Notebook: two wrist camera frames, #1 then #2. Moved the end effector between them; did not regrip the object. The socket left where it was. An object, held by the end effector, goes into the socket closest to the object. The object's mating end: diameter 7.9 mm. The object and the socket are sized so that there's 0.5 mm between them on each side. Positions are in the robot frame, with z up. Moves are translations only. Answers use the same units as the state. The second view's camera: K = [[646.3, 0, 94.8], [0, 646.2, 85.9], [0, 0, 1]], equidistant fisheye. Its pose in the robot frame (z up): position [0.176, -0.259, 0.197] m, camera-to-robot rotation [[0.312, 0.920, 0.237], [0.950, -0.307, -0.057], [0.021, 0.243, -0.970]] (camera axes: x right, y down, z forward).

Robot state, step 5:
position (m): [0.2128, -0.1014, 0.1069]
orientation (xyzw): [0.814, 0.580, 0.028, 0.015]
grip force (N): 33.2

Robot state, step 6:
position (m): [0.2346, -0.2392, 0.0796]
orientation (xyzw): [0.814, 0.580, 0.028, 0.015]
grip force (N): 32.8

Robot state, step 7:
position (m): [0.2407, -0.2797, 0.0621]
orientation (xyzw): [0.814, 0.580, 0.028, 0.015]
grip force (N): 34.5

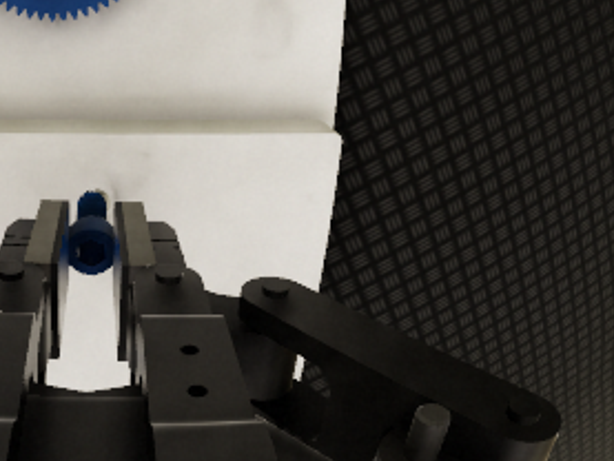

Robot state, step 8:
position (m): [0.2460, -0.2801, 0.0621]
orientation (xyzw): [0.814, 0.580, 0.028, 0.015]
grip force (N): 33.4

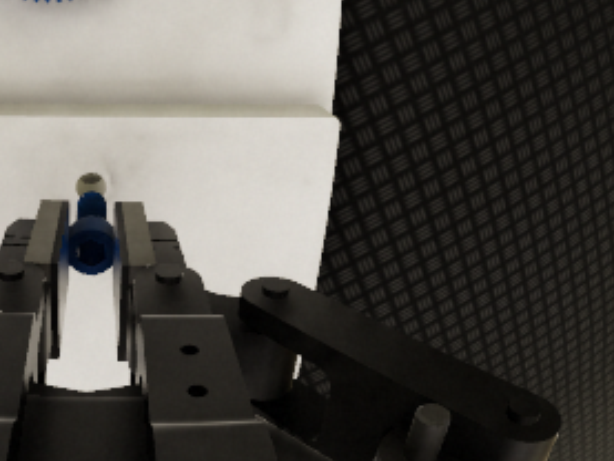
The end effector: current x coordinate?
0.2460 m
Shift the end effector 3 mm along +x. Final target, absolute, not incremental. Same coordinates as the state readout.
[0.2490, -0.2801, 0.0621]
